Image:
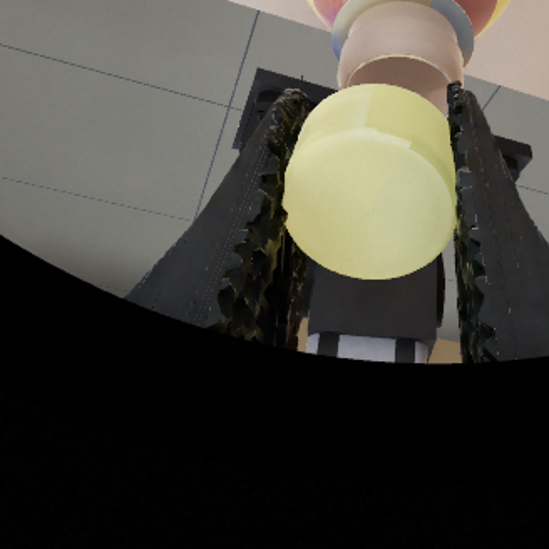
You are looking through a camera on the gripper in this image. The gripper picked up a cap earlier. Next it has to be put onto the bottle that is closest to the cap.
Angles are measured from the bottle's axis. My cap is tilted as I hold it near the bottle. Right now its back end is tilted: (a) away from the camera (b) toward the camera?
b

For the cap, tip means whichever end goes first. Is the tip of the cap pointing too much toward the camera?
No

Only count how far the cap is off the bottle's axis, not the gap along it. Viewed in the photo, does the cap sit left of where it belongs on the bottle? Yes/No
Yes

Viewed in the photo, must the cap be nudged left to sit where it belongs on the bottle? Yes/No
No

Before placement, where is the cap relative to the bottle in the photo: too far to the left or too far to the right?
It's too far to the left.

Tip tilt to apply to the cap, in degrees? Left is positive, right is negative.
+3°
